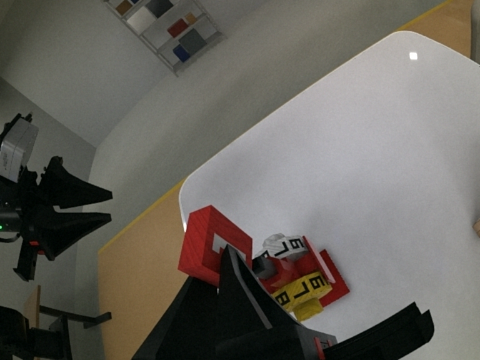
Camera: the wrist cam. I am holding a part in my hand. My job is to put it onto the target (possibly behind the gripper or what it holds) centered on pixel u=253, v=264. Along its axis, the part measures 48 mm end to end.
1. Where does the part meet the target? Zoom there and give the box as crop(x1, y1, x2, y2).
crop(210, 220, 310, 320)
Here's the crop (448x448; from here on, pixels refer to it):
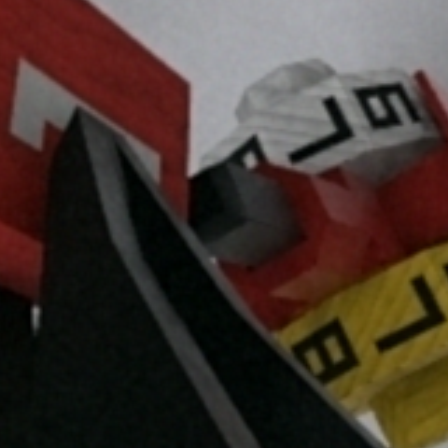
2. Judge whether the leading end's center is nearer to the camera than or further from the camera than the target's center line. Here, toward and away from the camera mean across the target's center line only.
Further
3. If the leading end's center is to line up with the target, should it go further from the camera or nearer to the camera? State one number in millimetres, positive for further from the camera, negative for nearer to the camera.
-5.9
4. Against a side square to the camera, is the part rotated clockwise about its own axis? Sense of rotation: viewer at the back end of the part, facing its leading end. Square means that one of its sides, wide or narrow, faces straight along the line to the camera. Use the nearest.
No
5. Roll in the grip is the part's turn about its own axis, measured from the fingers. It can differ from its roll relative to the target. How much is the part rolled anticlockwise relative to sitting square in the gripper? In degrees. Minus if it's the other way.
-15
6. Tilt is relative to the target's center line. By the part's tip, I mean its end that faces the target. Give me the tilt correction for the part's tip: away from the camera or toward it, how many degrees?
Away from the camera, 7°
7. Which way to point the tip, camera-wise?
Away from the camera.
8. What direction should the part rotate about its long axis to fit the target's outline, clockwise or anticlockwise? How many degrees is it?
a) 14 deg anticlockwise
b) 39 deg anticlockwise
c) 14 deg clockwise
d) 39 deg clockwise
a
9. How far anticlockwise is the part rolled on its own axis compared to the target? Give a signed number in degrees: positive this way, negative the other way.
-14
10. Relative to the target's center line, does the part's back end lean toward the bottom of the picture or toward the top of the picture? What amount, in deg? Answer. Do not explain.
Up, 9 deg
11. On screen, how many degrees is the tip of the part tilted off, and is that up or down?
9°, down
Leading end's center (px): (138, 203)
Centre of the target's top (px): (194, 200)
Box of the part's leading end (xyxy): [81, 82, 192, 327]
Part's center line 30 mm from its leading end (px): (18, 129)
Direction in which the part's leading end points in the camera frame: [0.56, 0.60, 0.57]
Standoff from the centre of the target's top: 6.5 mm
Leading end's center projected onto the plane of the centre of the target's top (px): (158, 210)
